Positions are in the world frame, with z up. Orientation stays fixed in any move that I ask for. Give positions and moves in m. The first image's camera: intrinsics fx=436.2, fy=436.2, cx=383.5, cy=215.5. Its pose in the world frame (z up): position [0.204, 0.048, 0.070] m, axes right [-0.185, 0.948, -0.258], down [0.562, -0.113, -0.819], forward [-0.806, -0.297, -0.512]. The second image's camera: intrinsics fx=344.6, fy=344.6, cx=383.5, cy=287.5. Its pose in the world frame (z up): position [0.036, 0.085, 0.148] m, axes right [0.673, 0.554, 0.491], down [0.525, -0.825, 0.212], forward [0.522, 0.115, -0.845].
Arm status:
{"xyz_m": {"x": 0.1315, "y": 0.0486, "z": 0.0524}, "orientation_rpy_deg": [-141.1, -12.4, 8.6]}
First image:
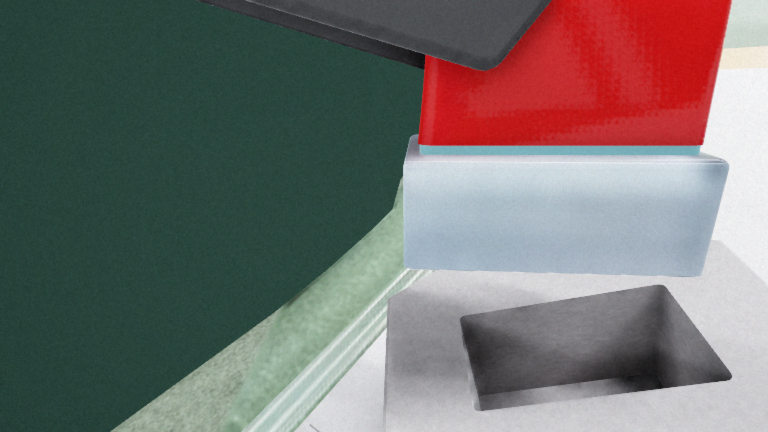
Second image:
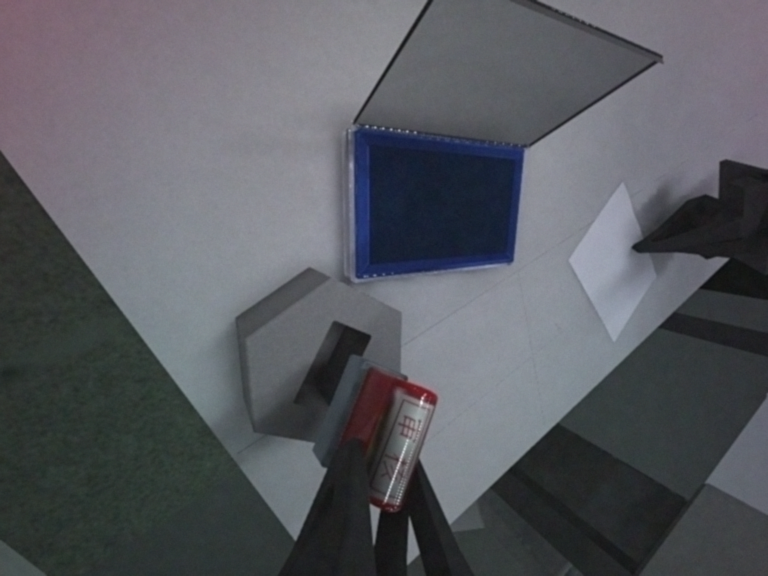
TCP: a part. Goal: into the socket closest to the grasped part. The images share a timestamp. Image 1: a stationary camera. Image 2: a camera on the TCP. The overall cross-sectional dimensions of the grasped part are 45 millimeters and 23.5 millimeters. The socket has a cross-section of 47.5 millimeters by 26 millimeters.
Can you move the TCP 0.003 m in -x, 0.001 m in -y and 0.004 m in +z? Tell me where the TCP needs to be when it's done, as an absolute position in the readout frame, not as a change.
{"x": 0.1285, "y": 0.0476, "z": 0.0564}
